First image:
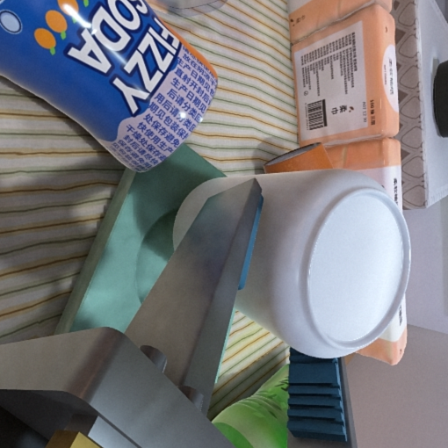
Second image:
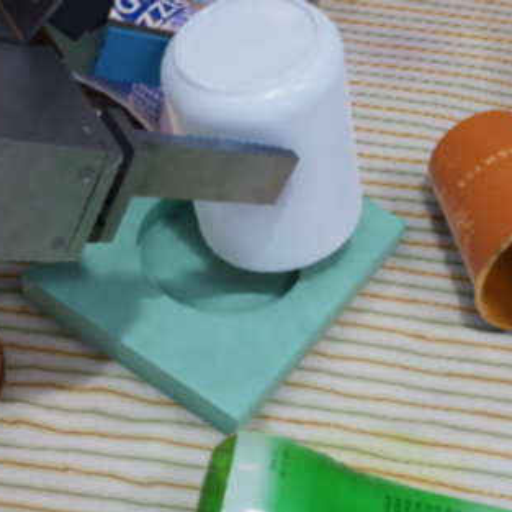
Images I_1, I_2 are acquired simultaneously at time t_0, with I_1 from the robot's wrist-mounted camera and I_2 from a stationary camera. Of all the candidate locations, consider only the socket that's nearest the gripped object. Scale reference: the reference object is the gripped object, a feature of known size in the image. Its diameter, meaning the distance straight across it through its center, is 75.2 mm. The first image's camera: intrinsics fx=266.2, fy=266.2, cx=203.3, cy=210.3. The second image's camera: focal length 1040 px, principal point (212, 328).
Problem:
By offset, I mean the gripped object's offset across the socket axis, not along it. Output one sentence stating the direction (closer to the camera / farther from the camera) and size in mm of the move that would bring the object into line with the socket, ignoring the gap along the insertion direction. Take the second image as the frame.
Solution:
Move it 19.3 mm closer to the camera.

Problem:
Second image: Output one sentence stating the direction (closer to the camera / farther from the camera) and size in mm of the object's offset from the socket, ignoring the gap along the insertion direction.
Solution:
The object is 19.3 mm farther from the camera.

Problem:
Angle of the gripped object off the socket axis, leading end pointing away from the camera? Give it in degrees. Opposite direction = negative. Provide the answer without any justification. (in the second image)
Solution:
3

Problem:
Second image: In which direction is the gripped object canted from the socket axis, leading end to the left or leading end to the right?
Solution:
right

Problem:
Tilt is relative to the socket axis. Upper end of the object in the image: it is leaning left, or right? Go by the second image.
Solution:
left
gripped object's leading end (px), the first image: (224, 232)
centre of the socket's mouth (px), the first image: (189, 265)
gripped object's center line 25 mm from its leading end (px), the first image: (246, 238)
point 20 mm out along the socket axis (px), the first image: (210, 270)
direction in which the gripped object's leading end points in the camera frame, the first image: [-0.44, -0.06, 0.89]
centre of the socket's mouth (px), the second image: (221, 246)
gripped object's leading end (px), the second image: (280, 209)
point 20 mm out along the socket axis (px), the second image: (225, 216)
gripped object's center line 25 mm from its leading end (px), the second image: (272, 170)
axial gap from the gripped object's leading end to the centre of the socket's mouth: 10.8 mm
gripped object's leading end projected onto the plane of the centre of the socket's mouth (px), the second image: (276, 224)
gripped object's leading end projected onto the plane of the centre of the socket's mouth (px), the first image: (213, 232)
